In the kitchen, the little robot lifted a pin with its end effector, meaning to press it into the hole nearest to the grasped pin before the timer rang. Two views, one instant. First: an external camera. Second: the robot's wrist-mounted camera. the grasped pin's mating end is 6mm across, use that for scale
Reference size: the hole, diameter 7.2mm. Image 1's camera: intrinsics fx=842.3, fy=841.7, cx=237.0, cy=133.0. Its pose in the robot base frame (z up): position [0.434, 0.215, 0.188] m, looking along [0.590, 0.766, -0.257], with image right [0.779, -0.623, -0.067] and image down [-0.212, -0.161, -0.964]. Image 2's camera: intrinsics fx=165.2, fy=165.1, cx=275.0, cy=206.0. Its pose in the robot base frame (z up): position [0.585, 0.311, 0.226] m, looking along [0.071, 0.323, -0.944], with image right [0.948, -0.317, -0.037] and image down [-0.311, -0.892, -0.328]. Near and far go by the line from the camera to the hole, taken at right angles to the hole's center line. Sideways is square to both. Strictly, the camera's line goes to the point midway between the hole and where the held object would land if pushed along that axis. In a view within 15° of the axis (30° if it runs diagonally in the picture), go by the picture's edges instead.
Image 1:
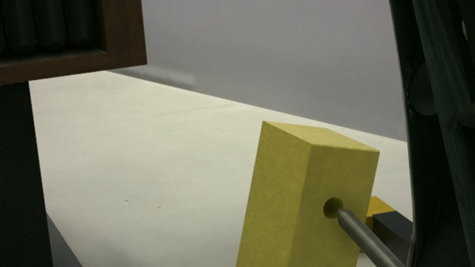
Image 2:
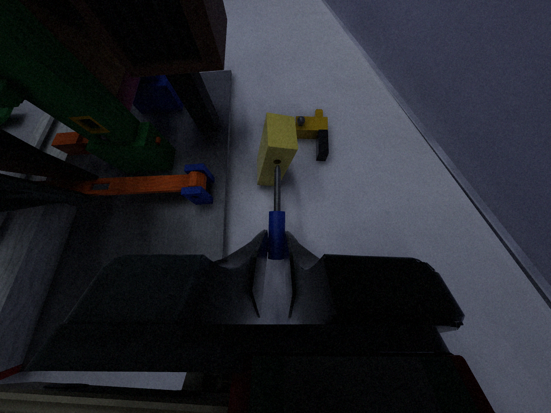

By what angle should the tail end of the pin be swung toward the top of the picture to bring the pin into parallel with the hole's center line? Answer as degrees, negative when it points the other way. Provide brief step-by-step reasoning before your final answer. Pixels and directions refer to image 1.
Leading end at (340, 212)
30 mm back along its center line: (386, 261)
If it were straight, that would be at (393, 243)
The difference has a component of 19.4 px toward the bottom of the picture
At about 3.54 px/mm, that's 19.4 / 3.54 = 5.5 mm
Its tail end leans asin(5.5 / 30) = 11° that way, so its leading end points toward the top of the picture
So: 11
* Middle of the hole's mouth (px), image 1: (333, 208)
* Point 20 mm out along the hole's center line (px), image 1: (366, 227)
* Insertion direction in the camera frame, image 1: [-0.39, -0.21, 0.90]
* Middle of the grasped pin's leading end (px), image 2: (277, 165)
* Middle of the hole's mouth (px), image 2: (277, 161)
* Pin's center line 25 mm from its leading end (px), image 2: (277, 191)
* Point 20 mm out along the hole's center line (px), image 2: (278, 180)
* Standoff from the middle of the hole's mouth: 3.8 mm
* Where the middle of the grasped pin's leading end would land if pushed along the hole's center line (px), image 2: (277, 161)
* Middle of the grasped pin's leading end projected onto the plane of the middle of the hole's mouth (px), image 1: (333, 208)
